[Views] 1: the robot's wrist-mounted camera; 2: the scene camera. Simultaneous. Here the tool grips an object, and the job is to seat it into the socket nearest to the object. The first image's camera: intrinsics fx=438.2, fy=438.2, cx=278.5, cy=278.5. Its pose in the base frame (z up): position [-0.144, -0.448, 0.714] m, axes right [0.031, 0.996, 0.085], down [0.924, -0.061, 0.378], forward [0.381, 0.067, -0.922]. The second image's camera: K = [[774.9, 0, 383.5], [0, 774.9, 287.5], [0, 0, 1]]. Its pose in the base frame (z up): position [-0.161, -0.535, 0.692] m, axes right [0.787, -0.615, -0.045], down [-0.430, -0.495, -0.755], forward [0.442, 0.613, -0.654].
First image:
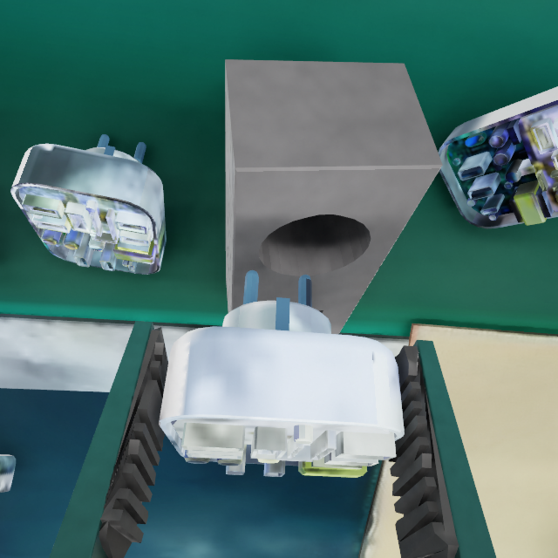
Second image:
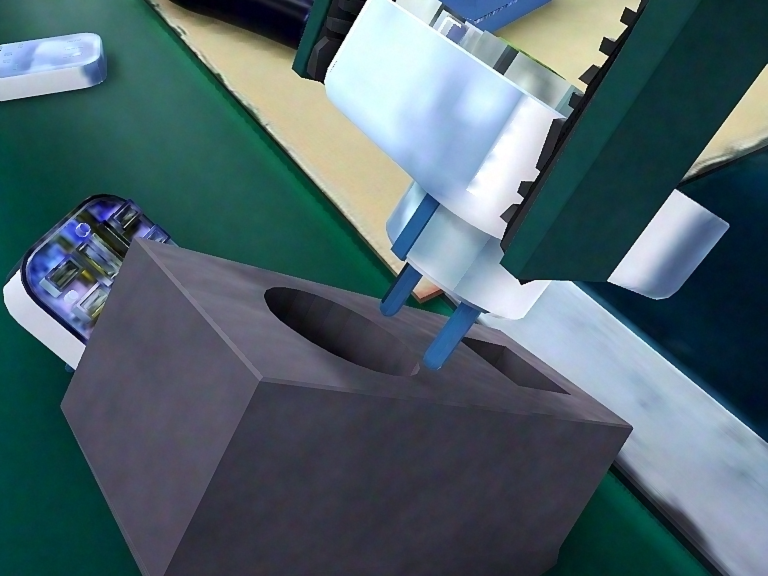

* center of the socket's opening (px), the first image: [314, 248]
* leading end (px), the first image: [279, 273]
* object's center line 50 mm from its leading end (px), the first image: [273, 417]
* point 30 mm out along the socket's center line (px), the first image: [328, 327]
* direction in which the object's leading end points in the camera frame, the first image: [0.03, -0.87, 0.49]
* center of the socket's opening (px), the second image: [343, 329]
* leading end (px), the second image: [405, 339]
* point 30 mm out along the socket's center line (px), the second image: [402, 214]
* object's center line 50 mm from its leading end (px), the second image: [536, 151]
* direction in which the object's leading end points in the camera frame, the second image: [-0.53, 0.79, 0.31]
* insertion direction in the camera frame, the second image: [-0.45, 0.87, 0.20]
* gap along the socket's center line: 5.9 mm
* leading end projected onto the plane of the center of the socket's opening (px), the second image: [393, 361]
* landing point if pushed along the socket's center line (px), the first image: [277, 259]

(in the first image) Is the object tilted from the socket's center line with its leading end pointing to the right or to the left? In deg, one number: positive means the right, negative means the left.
+8

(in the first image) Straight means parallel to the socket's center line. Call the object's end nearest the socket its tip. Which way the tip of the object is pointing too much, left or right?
It points too much to the right.

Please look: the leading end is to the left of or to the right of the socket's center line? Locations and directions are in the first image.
left

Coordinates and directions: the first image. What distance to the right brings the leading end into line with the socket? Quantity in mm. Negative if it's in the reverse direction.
+13.9

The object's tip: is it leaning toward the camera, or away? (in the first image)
away

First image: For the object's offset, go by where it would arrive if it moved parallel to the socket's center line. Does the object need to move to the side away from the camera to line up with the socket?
No

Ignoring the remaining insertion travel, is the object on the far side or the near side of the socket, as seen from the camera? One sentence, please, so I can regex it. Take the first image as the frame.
It is on the far side.

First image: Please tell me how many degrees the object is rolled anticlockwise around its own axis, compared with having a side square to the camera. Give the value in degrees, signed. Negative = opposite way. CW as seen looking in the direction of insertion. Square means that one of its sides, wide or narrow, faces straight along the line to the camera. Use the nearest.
-5

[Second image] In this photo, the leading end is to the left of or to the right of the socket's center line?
right
